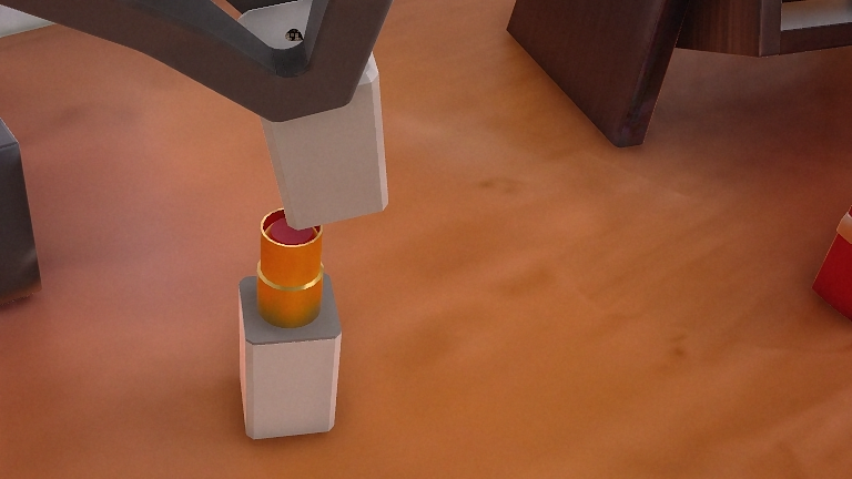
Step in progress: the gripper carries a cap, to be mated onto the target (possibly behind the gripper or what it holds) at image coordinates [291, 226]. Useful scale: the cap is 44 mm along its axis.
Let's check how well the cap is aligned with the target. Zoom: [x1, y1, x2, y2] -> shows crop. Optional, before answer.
[180, 20, 470, 310]
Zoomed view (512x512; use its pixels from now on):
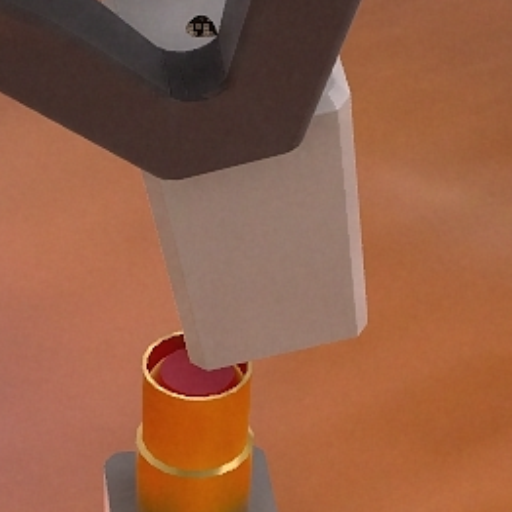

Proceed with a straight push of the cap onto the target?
Not yet. Swing the cap's rear end 8° to the right and 20° away from the viewer, pivoting on its lower end. Move the cap 7 mm to the left and 6 mm toward the viewer. Then slide it straight on.

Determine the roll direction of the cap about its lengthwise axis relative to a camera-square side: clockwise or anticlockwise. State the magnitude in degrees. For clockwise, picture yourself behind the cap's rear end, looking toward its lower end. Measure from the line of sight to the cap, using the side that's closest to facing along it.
Anticlockwise, 4°

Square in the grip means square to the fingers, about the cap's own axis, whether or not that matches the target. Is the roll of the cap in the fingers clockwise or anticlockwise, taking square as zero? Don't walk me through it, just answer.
Anticlockwise

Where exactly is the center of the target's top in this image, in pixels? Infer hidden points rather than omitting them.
(197, 364)

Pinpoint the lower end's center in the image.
(263, 279)

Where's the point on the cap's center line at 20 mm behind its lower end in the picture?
(247, 181)

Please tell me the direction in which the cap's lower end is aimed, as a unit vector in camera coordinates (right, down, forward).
[0.01, 0.49, 0.87]

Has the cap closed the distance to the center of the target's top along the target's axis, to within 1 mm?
No

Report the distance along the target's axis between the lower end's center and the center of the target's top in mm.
9 mm

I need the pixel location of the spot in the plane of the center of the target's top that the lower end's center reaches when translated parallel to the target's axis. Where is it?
(260, 337)

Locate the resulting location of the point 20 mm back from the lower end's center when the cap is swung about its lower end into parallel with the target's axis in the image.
(272, 138)

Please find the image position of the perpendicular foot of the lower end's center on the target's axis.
(199, 305)
